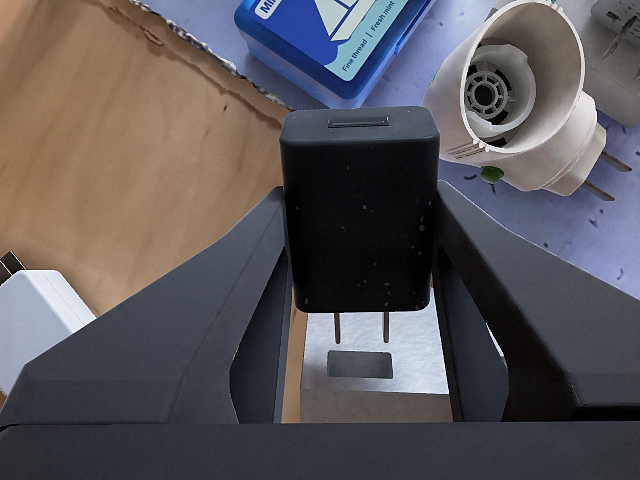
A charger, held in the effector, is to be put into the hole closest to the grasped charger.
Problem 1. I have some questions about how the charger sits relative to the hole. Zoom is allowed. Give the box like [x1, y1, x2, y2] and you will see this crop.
[220, 160, 490, 430]
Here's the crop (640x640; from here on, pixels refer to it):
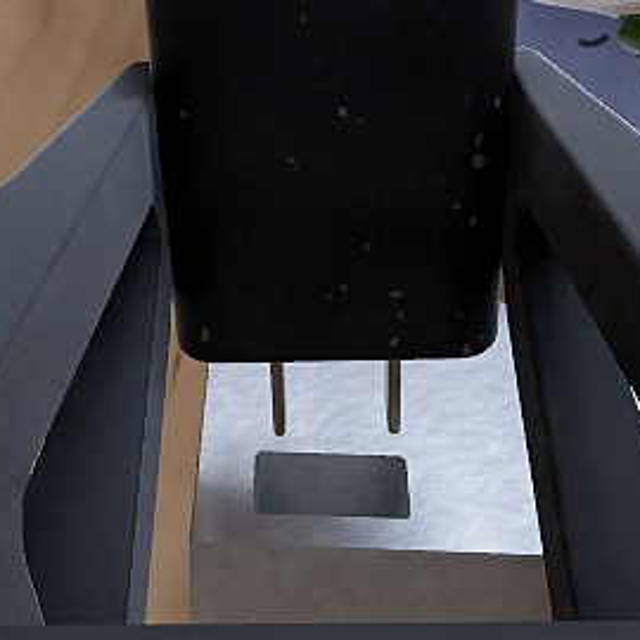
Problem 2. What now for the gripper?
Swing the charger's rear end 3° right, pivoting on its leading end. Then slide it straight in.
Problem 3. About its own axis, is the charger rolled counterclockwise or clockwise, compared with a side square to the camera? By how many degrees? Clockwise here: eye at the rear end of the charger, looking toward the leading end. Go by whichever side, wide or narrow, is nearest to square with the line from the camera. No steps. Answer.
1° counterclockwise
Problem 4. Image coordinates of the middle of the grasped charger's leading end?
[335, 418]
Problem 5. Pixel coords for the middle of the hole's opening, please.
[331, 483]
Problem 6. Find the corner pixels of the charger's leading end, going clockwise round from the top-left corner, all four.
[274, 401], [396, 398], [400, 436], [273, 438]
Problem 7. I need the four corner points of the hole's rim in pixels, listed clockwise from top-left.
[255, 450], [405, 456], [411, 519], [252, 513]
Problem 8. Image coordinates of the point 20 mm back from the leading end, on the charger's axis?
[333, 273]
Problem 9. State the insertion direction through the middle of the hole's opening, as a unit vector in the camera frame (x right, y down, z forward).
[-0.01, 0.85, 0.52]
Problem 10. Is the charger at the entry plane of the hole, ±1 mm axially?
no
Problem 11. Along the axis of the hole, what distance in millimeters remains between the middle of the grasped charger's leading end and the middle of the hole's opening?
10.7 mm
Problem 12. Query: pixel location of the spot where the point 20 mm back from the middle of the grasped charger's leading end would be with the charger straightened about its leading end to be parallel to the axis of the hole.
[344, 272]
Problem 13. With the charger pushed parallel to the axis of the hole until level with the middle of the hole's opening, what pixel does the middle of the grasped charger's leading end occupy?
[331, 488]
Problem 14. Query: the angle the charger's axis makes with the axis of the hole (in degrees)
3
